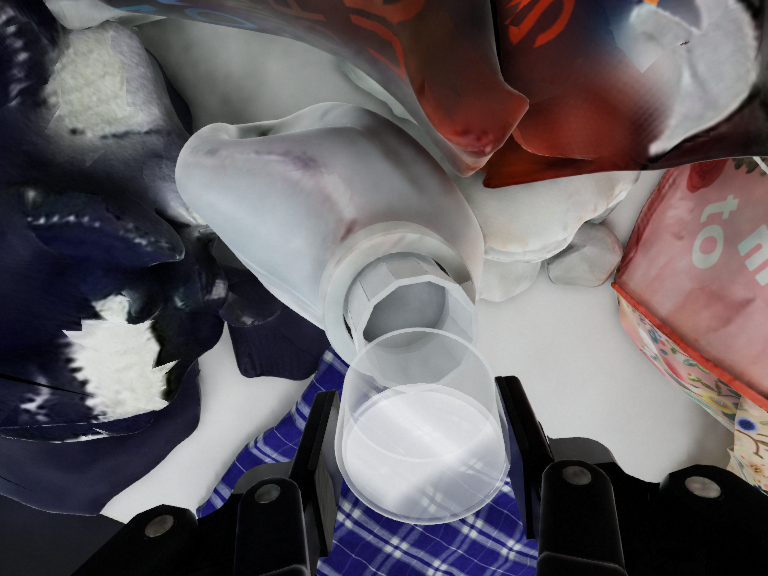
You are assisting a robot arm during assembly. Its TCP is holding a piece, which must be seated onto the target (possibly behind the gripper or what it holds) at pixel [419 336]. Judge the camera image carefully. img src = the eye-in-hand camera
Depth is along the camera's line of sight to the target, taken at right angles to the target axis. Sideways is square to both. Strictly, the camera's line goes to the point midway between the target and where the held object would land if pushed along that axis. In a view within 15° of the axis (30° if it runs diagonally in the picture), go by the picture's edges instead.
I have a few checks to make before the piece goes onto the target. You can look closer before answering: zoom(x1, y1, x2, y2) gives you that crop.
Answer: zoom(210, 200, 580, 570)
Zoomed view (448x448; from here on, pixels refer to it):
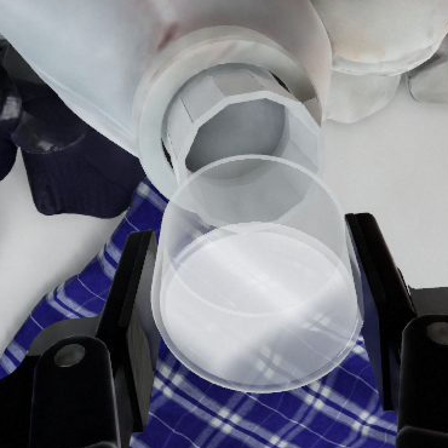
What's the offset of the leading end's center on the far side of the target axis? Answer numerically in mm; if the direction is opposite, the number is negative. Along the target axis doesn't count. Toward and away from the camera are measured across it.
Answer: 12
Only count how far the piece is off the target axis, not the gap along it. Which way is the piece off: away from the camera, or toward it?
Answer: away
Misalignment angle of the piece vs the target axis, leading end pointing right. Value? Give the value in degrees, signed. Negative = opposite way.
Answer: 13.0
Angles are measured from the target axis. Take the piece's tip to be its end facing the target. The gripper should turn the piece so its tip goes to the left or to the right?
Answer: So the tip goes to the left.
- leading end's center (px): (253, 239)
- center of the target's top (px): (253, 164)
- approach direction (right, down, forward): [-0.18, -0.29, 0.94]
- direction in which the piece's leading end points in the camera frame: [0.05, -0.33, 0.94]
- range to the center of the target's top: 14.5 cm
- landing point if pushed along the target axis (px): (242, 216)
